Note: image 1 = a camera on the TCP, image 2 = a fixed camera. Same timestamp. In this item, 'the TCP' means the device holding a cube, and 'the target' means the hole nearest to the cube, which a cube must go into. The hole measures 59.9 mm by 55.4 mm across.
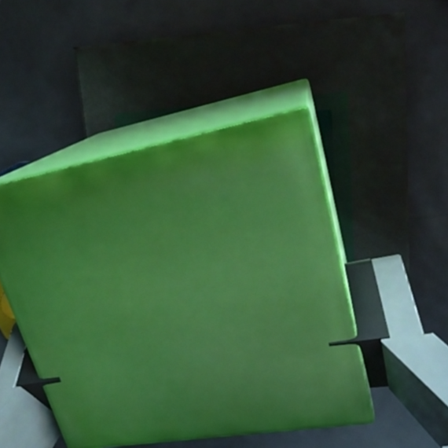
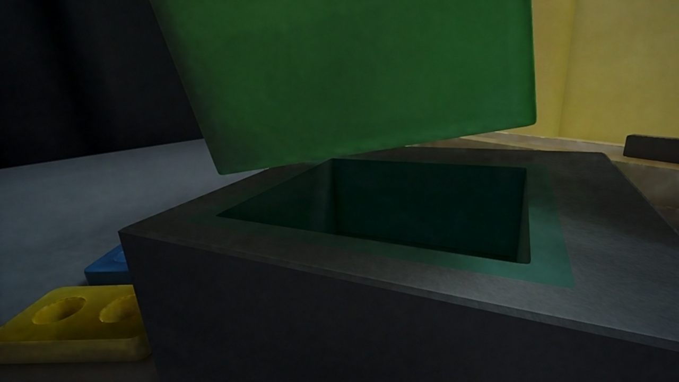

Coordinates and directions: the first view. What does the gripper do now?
Swing the cube's back end 7° right and 8° up in the image, pivoting on its leading end. Turn it 9° clockwise, as seen from its back end. Shift the cube 4.2 mm right and 4.0 mm down in the image. Then guide it straight in.
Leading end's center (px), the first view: (222, 204)
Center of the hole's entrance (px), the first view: (236, 209)
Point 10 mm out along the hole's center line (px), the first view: (237, 214)
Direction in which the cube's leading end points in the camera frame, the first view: [0.19, -0.32, 0.93]
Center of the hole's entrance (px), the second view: (389, 188)
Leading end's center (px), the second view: (378, 119)
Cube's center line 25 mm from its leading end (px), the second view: (355, 8)
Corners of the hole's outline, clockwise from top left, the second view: (213, 216), (331, 158), (526, 167), (531, 265)
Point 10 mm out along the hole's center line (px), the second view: (388, 148)
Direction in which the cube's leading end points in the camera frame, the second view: [0.24, 0.90, 0.35]
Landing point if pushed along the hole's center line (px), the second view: (380, 182)
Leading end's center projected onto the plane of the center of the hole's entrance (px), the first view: (223, 196)
